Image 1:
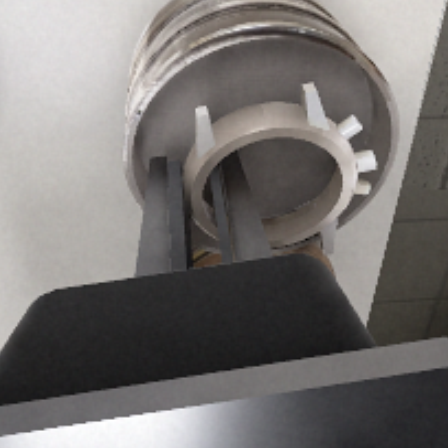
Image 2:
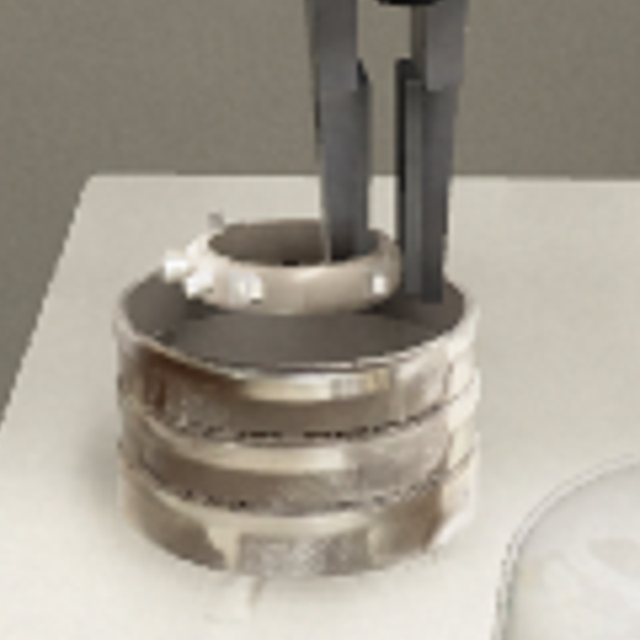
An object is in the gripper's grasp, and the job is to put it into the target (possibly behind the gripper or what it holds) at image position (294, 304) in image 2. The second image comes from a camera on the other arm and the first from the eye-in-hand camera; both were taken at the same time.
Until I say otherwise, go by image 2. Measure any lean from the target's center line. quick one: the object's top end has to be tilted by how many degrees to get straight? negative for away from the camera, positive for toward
+3.9°
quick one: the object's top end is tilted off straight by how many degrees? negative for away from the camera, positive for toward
-3.9°
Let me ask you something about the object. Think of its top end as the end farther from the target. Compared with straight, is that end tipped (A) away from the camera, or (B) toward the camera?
A
